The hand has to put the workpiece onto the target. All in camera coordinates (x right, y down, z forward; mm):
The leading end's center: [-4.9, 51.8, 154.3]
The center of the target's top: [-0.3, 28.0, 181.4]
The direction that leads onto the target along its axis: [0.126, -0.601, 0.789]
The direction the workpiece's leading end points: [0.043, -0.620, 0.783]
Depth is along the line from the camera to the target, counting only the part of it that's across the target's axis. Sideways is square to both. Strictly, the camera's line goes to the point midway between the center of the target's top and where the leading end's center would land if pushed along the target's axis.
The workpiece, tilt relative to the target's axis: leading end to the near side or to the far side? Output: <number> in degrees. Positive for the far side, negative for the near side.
0

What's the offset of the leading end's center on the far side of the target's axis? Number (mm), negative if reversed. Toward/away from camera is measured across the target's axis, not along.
2.5

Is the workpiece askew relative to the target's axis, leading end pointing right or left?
left
